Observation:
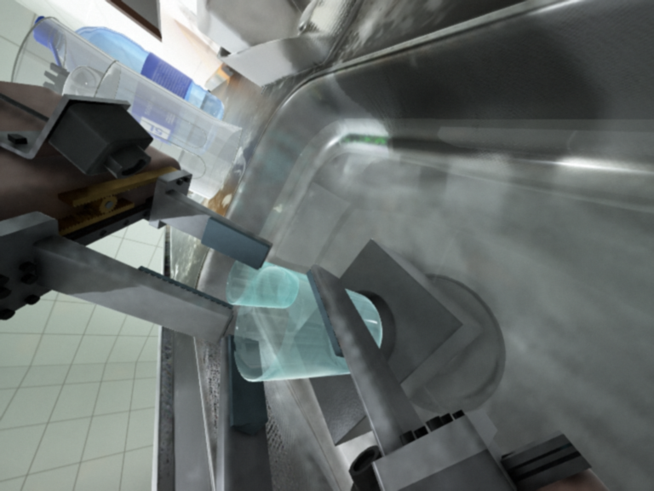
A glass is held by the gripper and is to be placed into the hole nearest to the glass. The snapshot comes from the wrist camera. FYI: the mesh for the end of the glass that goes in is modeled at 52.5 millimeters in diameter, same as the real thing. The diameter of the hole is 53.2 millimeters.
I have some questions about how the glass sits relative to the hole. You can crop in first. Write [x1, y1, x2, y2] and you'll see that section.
[260, 220, 490, 450]
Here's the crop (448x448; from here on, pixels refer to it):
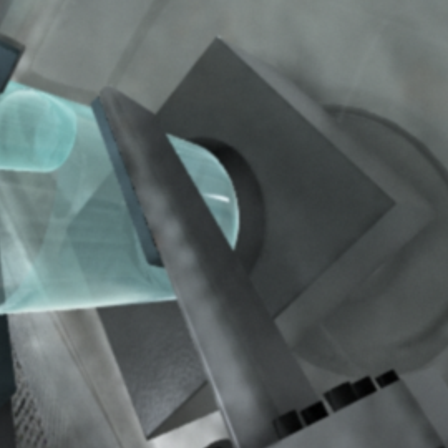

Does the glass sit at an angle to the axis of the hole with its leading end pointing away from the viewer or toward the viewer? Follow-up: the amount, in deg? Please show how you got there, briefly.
Leading end at (181, 216)
50 mm back along its center line: (65, 199)
If it were straight, that would be at (68, 208)
The difference has a component of 4.5 px away from the viewer
At about 2.16 px/mm, that's 4.5 / 2.16 = 2.1 mm
Its rear end leans asin(2.1 / 50) = 2° that way, so its leading end points toward the viewer
Final answer: 2° toward

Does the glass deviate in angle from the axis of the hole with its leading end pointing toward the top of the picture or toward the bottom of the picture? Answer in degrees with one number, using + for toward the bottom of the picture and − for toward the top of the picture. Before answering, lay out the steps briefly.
Leading end at (181, 216)
50 mm back along its center line: (65, 199)
If it were straight, that would be at (68, 208)
The difference has a component of 8.5 px toward the top of the picture
At about 3.75 px/mm, that's 8.5 / 3.75 = 2.3 mm
Its rear end leans asin(2.3 / 50) = 3° that way, so its leading end points toward the bottom of the picture
Final answer: 3

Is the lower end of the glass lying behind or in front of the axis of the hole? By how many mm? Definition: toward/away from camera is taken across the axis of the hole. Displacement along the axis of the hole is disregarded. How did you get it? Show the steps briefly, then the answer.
Leading end at (181, 216), hole at (197, 212)
Gap along the axis ≈ 3.9 mm
Pushed straight in, it lands at (187, 216)
Its miss has a component of 9.2 px away from the viewer
Scale that way ≈ 2.25 px/mm
Offset = 9.2 / 2.25 = 4.1 mm
Final answer: 4.1 mm behind
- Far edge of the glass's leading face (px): (133, 212)
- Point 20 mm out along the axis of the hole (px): (159, 209)
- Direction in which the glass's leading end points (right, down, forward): [0.73, 0.32, 0.61]
